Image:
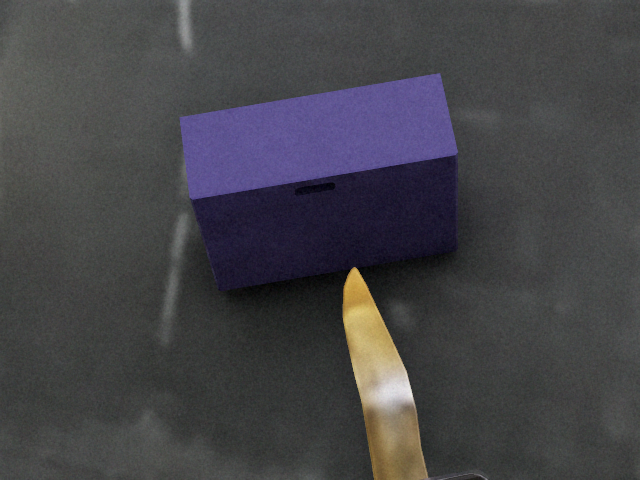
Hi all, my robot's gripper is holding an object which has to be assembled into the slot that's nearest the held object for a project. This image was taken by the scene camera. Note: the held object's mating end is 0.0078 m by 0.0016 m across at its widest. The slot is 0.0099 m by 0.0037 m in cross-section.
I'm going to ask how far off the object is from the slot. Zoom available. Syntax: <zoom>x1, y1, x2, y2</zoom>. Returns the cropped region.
<zoom>210, 130, 470, 390</zoom>
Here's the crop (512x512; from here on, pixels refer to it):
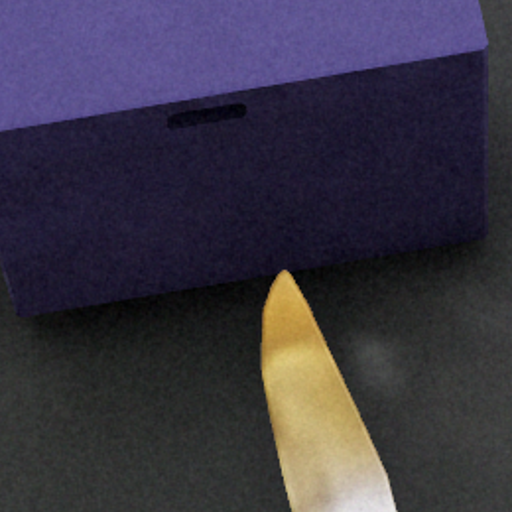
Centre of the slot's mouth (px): (206,115)
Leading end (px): (281,269)
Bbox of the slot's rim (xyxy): [166, 103, 247, 129]
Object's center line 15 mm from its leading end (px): (303,383)
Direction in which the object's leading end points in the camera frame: [-0.17, -0.87, 0.46]
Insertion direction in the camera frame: [-0.15, -0.87, 0.47]
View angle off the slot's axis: 60.1°
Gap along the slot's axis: 19.9 mm
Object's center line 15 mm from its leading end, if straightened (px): (301,382)
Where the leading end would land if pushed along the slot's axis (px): (255,124)
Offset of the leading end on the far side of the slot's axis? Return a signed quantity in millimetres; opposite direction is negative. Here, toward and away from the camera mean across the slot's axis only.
4.2
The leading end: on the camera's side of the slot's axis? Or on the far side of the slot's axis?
Far side
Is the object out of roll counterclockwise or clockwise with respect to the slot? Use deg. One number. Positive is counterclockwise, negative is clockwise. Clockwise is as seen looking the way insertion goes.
-2.6
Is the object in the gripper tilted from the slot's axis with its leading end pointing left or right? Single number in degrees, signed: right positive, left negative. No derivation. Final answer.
-0.9
